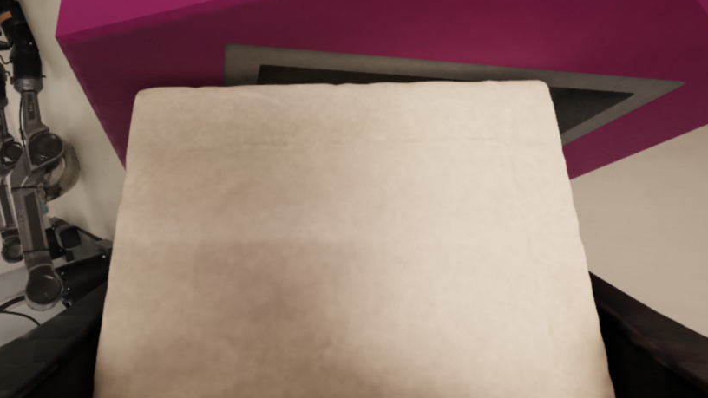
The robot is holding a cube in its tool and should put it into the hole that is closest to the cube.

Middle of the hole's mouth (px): (394, 145)
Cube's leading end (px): (337, 158)
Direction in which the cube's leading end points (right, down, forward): [-0.02, -0.92, 0.39]
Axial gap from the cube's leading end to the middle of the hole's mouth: 4.1 mm
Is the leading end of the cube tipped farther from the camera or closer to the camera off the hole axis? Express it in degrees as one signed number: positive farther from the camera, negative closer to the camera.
4
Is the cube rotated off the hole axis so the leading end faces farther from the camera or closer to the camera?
Farther
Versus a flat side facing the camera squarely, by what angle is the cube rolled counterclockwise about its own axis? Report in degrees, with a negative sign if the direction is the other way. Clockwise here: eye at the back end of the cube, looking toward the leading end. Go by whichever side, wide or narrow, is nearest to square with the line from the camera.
-2
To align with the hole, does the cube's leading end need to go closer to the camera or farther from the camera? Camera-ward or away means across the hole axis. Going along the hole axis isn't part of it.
Farther
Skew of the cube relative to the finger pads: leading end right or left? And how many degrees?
Left, 1°
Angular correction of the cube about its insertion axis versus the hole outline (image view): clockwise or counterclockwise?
clockwise
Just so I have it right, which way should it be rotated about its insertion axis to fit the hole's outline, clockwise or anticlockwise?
Clockwise
